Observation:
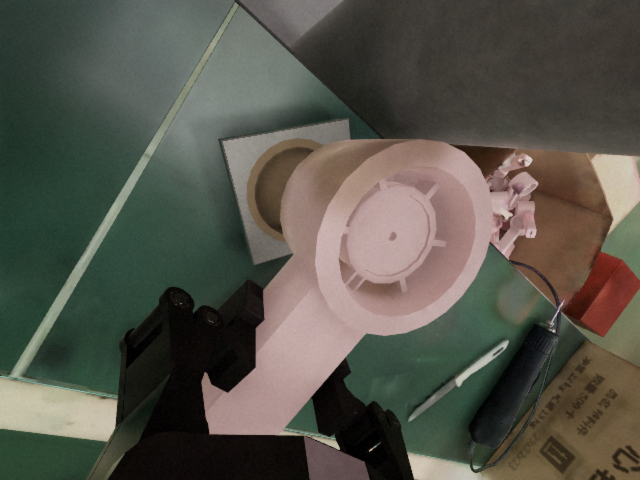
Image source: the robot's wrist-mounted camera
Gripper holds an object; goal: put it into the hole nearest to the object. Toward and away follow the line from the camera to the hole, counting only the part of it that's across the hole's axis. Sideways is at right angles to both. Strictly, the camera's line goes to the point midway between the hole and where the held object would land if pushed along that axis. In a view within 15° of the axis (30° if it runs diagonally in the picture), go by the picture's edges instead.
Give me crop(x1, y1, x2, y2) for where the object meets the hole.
crop(140, 0, 480, 340)
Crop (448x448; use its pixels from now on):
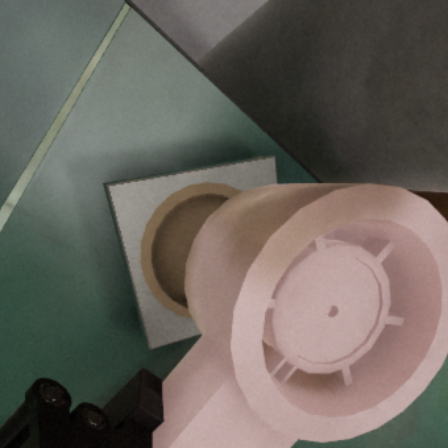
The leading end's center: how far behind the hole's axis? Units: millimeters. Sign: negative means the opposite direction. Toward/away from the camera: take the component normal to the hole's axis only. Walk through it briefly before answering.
Leading end at [272, 278], hole at [210, 255]
Gap along the axis ≈ 92.6 mm
Pushed straight in, it lands at [196, 236]
Its miss has a component of 21.4 px toward the viewer
Scale that way ≈ 1.74 px/mm
Offset = 21.4 / 1.74 = 12.3 mm
Answer: -12.3
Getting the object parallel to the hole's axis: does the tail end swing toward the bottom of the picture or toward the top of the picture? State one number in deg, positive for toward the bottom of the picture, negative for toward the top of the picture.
0
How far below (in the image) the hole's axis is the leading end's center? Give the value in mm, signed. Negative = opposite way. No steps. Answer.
-4.7
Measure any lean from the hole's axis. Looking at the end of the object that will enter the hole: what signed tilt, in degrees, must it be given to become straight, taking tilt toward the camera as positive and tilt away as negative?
3°
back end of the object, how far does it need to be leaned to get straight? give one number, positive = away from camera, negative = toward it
+3°
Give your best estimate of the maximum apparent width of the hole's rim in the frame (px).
119 px
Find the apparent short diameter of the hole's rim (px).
111 px
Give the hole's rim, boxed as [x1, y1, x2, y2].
[151, 193, 264, 310]
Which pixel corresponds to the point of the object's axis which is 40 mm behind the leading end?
[339, 314]
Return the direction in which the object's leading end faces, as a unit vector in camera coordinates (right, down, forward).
[-0.32, -0.30, 0.90]
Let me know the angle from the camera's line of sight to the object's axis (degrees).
27°
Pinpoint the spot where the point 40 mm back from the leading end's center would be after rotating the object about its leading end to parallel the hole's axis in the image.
[345, 318]
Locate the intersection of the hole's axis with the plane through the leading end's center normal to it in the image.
[291, 305]
